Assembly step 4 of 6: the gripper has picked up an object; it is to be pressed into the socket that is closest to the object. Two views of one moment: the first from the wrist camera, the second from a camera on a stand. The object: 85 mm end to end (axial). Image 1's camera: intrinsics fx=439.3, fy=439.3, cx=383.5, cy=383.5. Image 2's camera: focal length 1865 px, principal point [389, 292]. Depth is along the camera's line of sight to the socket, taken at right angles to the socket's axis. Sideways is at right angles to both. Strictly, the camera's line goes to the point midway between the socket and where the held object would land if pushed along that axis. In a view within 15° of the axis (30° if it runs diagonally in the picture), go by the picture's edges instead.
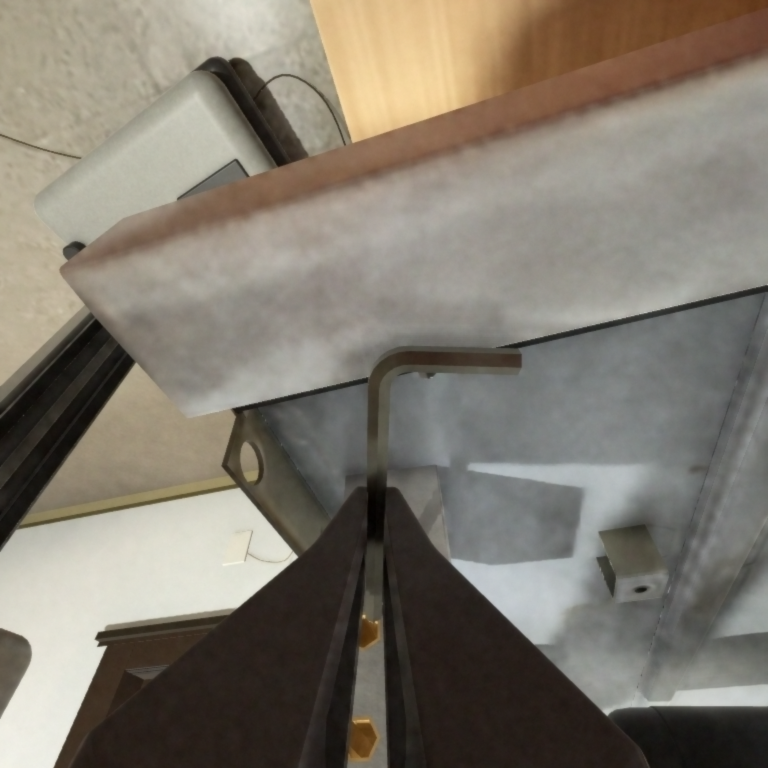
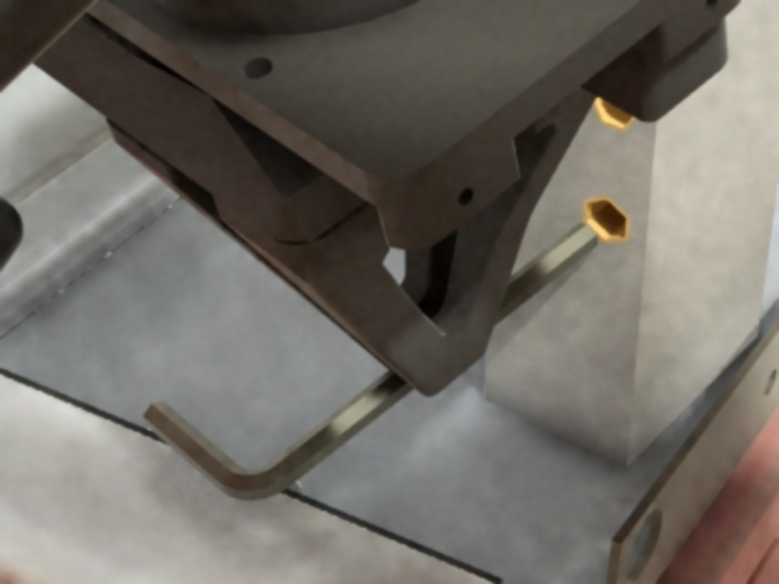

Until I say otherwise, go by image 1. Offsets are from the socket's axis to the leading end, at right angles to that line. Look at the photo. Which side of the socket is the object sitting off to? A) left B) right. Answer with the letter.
B
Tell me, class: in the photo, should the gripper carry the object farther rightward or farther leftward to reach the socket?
It should carry it farther leftward.
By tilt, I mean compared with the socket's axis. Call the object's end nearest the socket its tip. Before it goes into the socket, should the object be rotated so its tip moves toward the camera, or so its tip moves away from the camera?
It should be rotated so its tip moves away from the camera.
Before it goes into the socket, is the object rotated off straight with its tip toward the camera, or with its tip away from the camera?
It's rotated with its tip toward the camera.
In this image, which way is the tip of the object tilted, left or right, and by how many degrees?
Left, 16 degrees
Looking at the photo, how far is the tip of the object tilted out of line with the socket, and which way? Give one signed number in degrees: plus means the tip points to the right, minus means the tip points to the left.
-16°
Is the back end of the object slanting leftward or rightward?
It slants rightward.
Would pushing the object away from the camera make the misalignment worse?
Yes
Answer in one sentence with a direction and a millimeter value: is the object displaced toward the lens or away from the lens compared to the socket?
It is displaced 2 mm away from the lens.
